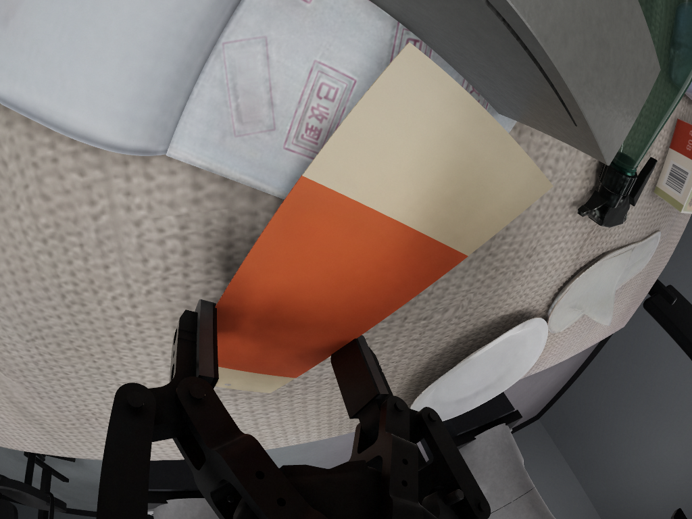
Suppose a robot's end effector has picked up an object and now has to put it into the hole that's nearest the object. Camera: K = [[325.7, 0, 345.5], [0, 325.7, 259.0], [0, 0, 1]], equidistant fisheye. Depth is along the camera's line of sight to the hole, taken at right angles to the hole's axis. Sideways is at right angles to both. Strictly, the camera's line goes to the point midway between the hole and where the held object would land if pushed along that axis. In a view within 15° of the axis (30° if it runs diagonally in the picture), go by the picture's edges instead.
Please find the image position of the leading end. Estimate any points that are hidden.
[503, 128]

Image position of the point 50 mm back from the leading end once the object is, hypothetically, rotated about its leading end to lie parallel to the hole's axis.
[394, 278]

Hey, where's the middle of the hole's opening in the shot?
[533, 58]

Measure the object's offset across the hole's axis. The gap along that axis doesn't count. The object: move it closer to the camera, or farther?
Farther

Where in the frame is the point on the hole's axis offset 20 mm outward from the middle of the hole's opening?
[498, 110]

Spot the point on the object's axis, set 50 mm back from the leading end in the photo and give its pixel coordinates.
[380, 244]

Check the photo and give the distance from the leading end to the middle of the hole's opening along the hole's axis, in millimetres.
24.6 mm

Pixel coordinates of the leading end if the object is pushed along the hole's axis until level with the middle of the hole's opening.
[549, 58]

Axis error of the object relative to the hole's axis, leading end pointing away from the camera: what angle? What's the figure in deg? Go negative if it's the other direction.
-13

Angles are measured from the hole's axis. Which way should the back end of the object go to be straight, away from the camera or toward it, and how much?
Toward the camera, 13 degrees.

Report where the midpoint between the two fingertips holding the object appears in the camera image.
[280, 333]

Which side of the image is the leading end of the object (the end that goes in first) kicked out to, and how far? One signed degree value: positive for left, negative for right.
-11°

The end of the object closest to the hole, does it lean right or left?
It leans right.

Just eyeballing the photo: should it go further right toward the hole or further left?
It should go further left.
